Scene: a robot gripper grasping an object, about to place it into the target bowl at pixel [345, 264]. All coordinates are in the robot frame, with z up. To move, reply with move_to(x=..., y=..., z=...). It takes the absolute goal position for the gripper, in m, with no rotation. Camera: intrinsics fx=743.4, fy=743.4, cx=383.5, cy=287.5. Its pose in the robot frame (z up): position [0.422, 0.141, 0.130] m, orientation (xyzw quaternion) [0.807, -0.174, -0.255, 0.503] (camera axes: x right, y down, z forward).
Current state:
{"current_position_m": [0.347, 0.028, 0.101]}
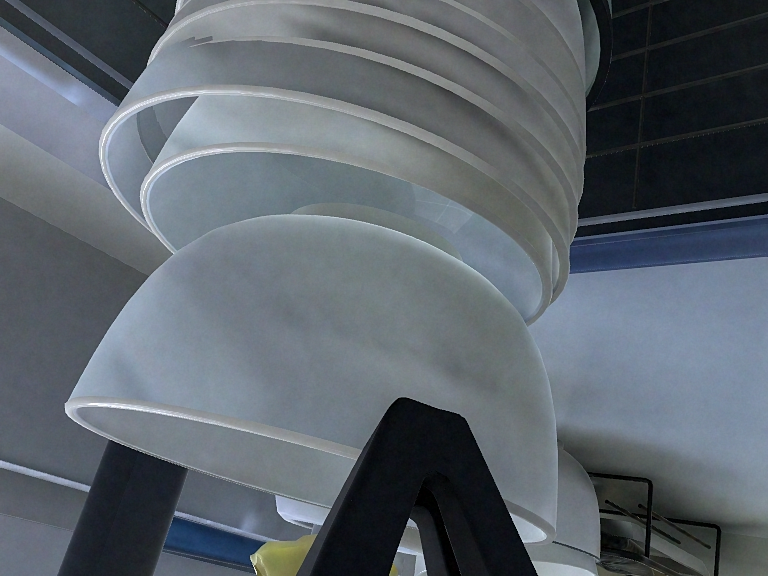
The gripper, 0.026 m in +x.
move_to(x=0.373, y=0.028, z=0.101)
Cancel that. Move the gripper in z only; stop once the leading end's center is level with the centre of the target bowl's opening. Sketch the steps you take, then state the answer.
Now at [0.347, 0.028, 0.101]
Move by [0.000, 0.000, -0.001]
x: 0.347 + 0.000 = 0.347
y: 0.028 + 0.000 = 0.028
z: 0.101 - 0.001 = 0.100
Final answer: move_to(x=0.347, y=0.028, z=0.100)
